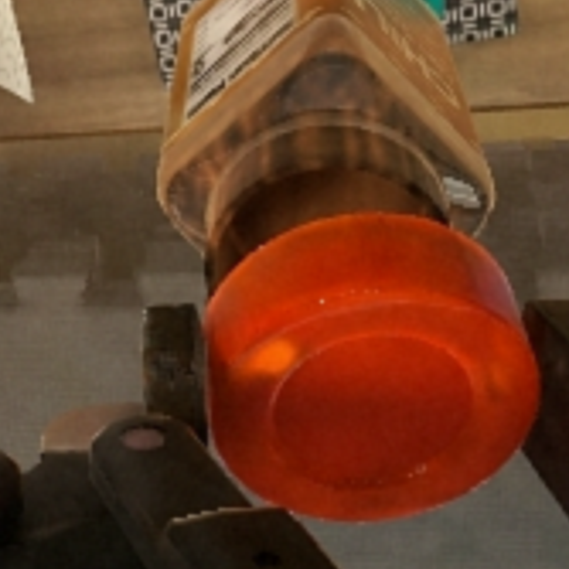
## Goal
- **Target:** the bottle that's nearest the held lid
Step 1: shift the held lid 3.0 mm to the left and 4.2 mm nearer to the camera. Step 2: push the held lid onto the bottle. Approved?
No. Tilt the held lid's tail end 5° to the left and 7° nearer to the camera, pivoting on its leading end. Then make that move, and slide it straight on.
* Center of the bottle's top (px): (328, 272)
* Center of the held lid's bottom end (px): (355, 340)
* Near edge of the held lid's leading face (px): (346, 212)
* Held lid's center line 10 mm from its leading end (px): (367, 389)
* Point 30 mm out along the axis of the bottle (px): (338, 394)
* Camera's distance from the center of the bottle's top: 18.1 cm
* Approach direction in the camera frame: [0.11, -0.55, 0.83]
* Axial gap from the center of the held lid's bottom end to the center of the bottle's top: 12.2 mm
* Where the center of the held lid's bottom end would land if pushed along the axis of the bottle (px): (350, 294)
